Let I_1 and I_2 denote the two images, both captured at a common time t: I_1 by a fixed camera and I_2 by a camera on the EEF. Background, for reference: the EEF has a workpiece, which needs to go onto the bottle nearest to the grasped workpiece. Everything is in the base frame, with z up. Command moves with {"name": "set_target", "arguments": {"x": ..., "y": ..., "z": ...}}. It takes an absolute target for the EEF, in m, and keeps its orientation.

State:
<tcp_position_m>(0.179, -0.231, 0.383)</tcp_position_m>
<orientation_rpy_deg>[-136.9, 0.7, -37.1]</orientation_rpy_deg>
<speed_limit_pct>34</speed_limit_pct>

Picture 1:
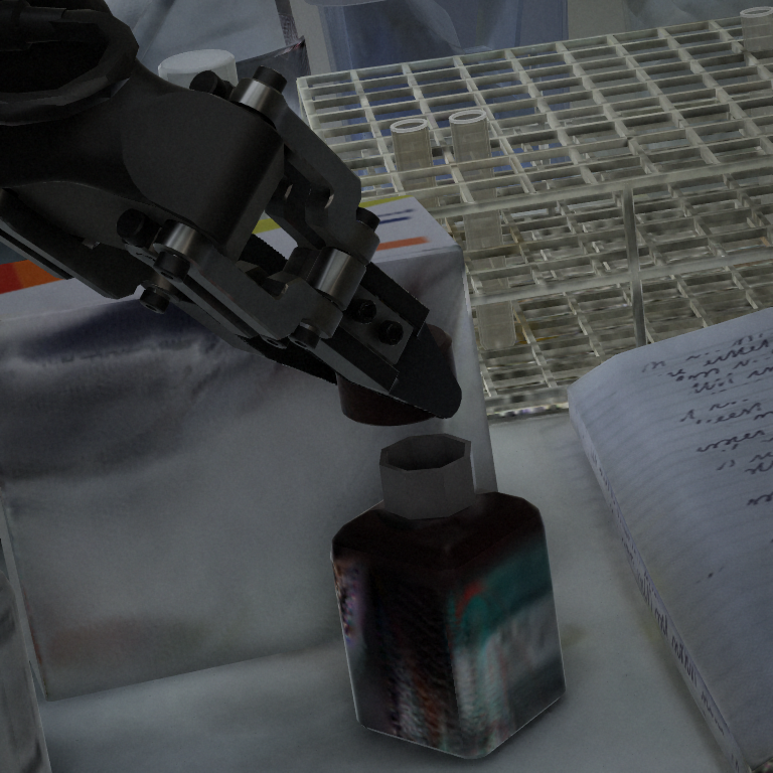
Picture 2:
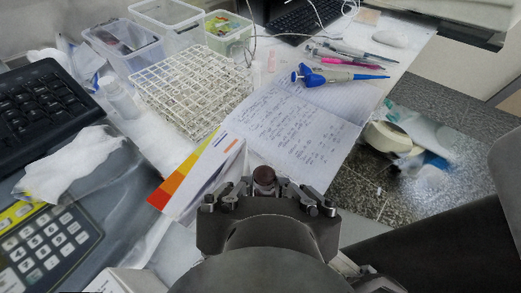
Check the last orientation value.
[-136.9, 0.7, -37.1]
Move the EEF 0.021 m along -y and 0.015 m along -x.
{"name": "set_target", "arguments": {"x": 0.164, "y": -0.252, "z": 0.383}}
